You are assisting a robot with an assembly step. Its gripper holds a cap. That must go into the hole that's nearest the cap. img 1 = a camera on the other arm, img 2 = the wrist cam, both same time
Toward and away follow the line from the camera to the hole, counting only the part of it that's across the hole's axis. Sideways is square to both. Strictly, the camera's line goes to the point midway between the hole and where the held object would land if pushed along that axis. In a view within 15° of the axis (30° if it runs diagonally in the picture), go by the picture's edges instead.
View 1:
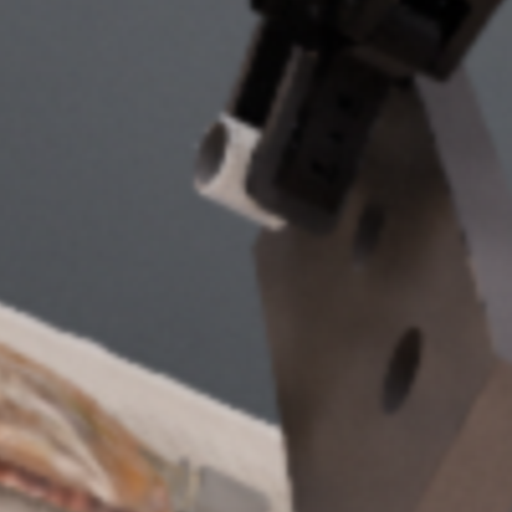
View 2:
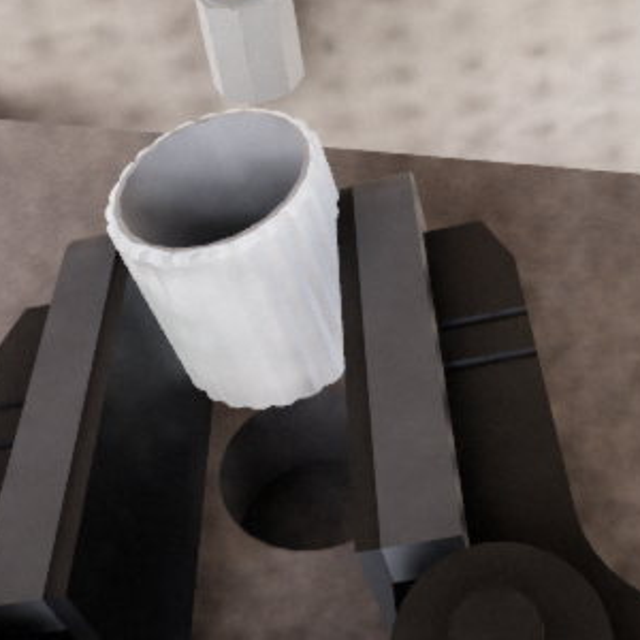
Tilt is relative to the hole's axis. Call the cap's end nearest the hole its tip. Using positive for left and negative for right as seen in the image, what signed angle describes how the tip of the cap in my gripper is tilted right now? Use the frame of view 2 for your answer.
-9°
